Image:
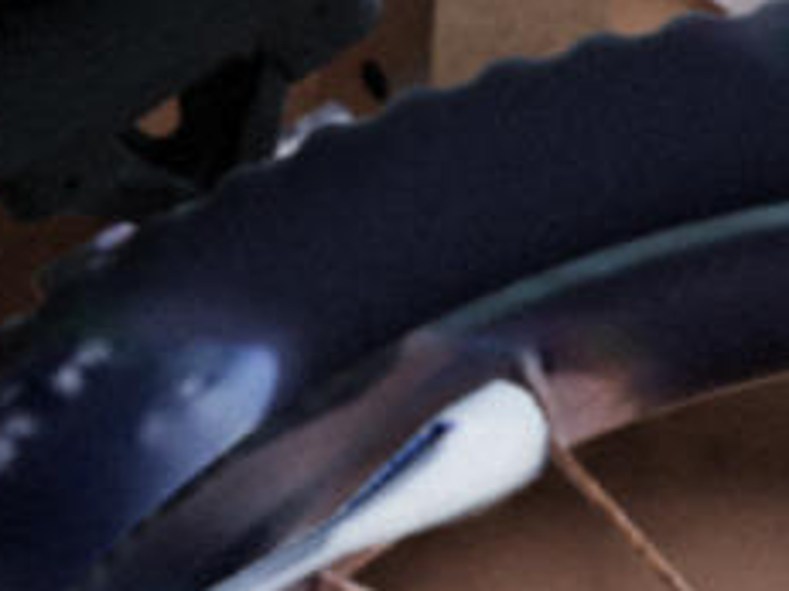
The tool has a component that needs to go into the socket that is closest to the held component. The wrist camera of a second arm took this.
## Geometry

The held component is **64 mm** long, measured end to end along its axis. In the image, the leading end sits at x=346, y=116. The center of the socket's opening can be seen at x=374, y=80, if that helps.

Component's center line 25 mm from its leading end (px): x=229, y=184
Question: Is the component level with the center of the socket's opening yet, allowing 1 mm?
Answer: No
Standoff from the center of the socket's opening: 0.6 cm
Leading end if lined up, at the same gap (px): x=350, y=91
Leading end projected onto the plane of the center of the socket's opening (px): x=371, y=105
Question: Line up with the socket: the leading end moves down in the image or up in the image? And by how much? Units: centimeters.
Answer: 0.4 cm up
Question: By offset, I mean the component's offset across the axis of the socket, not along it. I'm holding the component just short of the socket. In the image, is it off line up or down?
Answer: down
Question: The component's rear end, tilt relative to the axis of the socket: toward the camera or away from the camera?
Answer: Away
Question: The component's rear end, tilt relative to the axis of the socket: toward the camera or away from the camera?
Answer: Away
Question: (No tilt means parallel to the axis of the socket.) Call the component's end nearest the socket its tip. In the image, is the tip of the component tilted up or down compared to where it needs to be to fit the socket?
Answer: up
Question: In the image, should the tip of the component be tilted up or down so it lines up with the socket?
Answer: down
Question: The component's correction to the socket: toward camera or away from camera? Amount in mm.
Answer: Toward camera, 5 mm.
